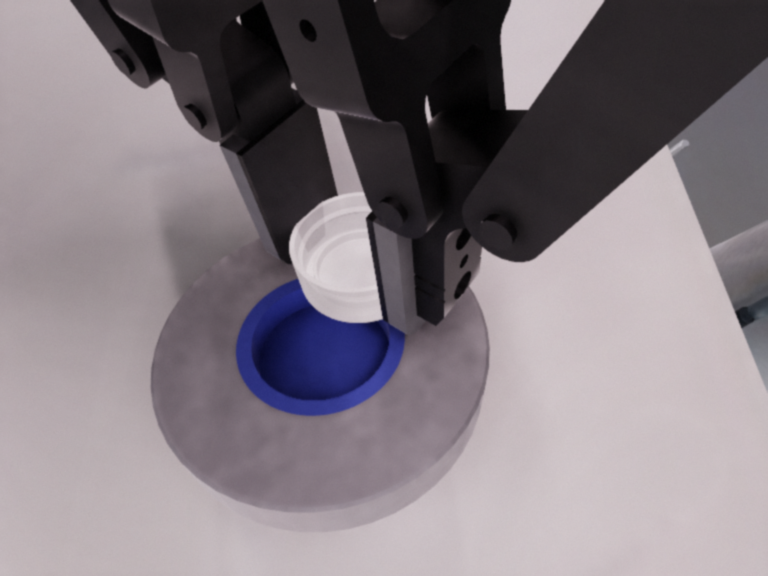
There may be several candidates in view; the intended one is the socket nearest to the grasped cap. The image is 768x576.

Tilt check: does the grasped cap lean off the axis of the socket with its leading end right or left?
right

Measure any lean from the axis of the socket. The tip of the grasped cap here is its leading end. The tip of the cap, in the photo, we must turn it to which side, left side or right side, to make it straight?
left

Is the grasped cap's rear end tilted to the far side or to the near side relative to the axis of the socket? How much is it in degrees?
0°

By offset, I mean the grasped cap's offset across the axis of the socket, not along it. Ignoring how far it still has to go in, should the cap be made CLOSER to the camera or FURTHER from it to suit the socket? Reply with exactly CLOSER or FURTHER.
CLOSER

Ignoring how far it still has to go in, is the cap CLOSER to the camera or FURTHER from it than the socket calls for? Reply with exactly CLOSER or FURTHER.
FURTHER

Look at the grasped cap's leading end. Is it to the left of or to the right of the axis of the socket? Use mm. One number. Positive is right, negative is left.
12.8

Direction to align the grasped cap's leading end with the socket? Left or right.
left

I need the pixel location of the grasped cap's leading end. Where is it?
[362, 273]

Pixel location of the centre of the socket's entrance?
[320, 337]

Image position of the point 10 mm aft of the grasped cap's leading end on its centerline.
[358, 246]

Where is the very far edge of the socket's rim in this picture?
[313, 285]

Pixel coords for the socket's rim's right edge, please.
[388, 325]

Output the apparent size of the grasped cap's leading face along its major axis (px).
124 px

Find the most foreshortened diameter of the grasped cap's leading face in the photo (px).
94 px

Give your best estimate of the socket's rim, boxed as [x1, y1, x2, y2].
[251, 284, 389, 400]

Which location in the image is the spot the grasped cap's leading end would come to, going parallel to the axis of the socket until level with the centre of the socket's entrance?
[363, 278]

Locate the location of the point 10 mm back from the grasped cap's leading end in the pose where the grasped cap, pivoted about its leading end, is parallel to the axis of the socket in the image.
[359, 246]
